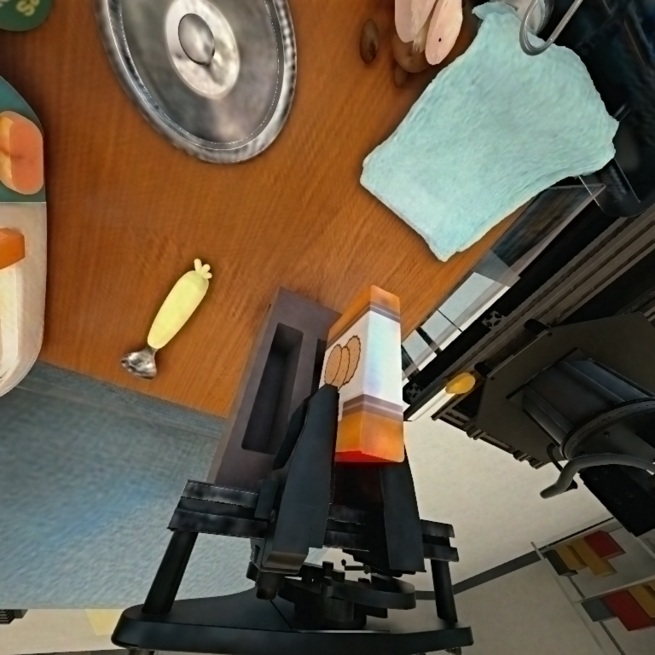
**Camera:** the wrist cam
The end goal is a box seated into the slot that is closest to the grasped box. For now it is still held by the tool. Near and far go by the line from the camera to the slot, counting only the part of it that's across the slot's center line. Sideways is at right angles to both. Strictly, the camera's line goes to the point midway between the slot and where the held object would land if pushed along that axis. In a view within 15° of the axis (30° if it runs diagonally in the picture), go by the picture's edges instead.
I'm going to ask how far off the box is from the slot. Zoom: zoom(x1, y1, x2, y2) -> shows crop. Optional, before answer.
zoom(220, 290, 470, 540)
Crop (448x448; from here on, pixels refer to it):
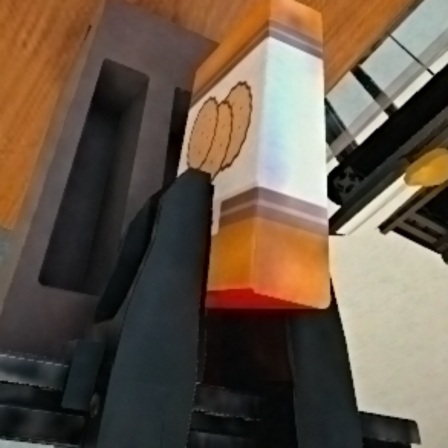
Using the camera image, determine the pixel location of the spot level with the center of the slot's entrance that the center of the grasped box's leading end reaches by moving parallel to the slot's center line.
(192, 179)
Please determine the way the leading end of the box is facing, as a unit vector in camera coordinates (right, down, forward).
[-0.41, 0.46, 0.78]
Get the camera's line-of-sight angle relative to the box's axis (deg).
30
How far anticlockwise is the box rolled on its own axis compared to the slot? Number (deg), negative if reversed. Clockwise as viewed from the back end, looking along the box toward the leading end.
-1
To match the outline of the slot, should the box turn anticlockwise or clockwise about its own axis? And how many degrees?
1° anticlockwise
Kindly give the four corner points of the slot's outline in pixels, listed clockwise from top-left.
(175, 85), (215, 102), (207, 318), (146, 306)
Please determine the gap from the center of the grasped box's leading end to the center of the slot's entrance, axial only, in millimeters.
6.6
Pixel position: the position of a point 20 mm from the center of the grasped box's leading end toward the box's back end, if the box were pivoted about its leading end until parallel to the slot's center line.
(238, 144)
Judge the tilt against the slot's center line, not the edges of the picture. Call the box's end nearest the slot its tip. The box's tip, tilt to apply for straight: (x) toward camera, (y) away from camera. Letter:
x
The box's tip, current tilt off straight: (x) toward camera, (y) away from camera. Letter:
y
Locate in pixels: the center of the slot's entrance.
(188, 182)
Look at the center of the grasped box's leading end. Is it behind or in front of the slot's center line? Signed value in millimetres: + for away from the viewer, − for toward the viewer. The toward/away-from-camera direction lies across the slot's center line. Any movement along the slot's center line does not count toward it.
1.9
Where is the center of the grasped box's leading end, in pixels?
(202, 172)
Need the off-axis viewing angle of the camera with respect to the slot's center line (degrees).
37
